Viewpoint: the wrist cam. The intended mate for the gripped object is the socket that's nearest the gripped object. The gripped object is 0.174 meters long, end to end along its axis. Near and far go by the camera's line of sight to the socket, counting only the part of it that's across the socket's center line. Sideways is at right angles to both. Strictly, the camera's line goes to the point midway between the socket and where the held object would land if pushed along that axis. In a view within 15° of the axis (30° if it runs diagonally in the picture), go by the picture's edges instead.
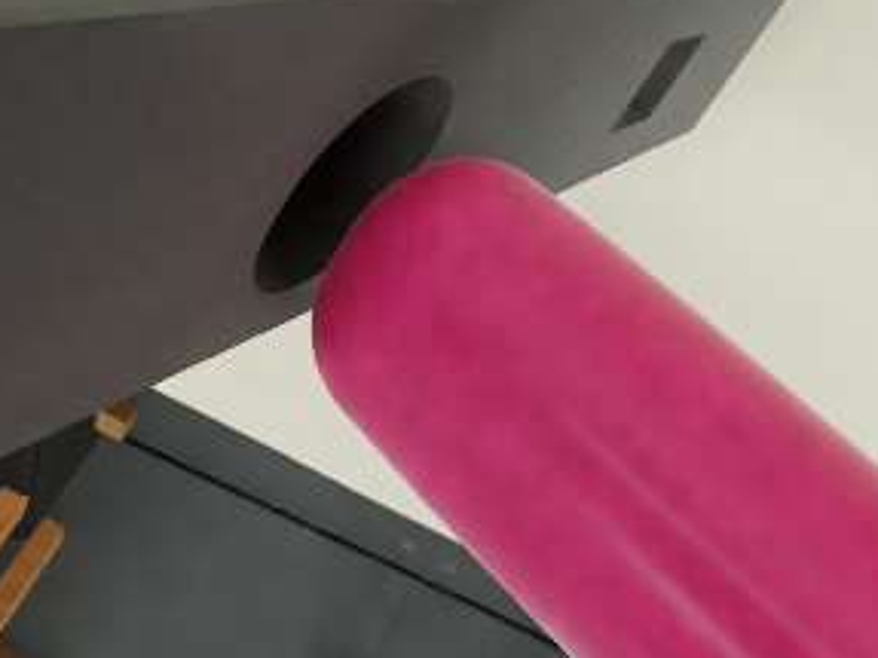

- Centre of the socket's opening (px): [357, 185]
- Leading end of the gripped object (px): [364, 222]
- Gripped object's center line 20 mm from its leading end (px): [571, 415]
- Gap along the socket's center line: 4.2 mm
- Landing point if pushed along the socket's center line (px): [326, 185]
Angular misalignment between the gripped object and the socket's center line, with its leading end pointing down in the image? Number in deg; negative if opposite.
+1
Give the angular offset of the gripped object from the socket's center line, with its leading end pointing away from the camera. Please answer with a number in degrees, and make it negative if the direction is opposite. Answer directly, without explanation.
-1
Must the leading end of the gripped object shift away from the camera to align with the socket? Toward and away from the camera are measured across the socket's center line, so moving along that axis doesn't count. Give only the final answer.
Yes
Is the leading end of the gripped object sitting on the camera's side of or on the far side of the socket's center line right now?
Camera's side
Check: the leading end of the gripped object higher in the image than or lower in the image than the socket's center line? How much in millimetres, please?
Lower, 1.7 mm
